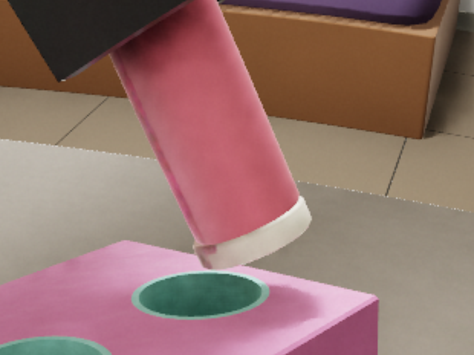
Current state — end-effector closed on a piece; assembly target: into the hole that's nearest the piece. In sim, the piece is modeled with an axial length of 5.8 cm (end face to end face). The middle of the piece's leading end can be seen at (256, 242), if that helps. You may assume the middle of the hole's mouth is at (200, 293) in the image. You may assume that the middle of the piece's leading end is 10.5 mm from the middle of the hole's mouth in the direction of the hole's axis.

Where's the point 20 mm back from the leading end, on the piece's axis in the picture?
(209, 138)

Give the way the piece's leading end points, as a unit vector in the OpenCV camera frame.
[0.37, 0.85, 0.38]

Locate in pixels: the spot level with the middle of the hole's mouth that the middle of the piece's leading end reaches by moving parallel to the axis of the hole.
(258, 298)

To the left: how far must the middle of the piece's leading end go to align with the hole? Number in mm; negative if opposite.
11

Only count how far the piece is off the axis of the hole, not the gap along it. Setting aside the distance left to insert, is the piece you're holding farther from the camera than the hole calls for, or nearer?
Nearer

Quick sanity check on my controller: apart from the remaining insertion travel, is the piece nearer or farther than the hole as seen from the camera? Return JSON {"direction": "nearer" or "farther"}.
{"direction": "nearer"}

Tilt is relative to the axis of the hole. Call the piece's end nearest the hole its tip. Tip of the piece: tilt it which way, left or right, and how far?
21° to the left

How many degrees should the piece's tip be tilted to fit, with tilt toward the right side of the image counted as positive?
-21°
